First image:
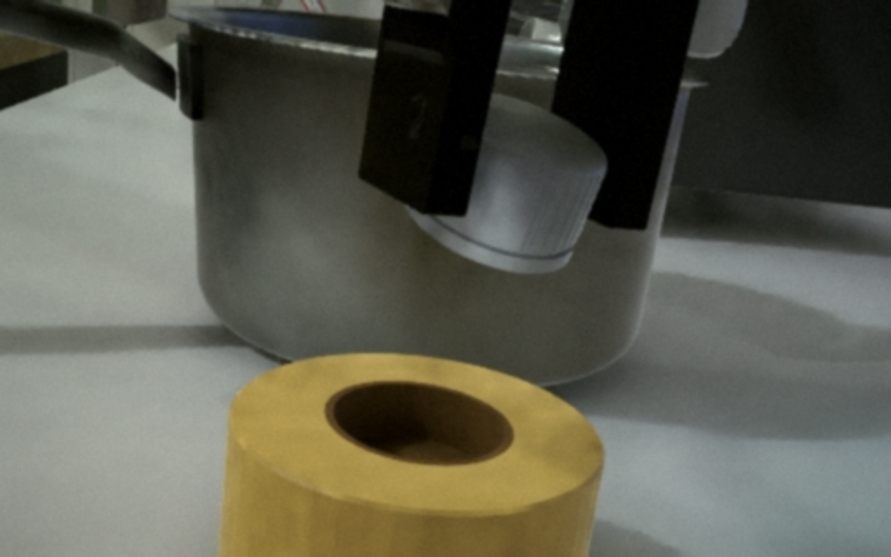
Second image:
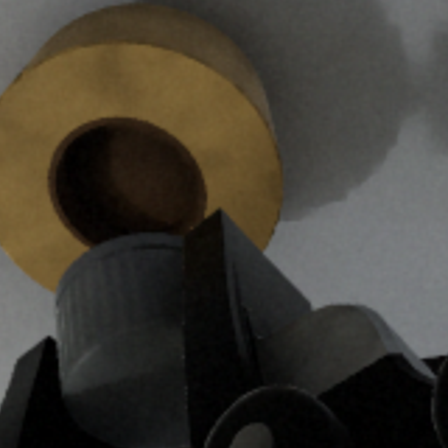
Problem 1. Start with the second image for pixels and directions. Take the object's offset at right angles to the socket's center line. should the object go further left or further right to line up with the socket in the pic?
further left
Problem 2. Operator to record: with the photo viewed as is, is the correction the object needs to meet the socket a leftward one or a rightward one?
Leftward
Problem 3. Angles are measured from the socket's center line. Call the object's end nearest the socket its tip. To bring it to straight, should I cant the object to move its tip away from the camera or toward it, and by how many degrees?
Tip away from the camera, 9°
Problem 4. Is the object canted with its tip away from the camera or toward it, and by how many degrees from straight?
Tip toward the camera, 9°
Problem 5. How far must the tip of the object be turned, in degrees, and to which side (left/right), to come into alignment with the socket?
15 degrees, right
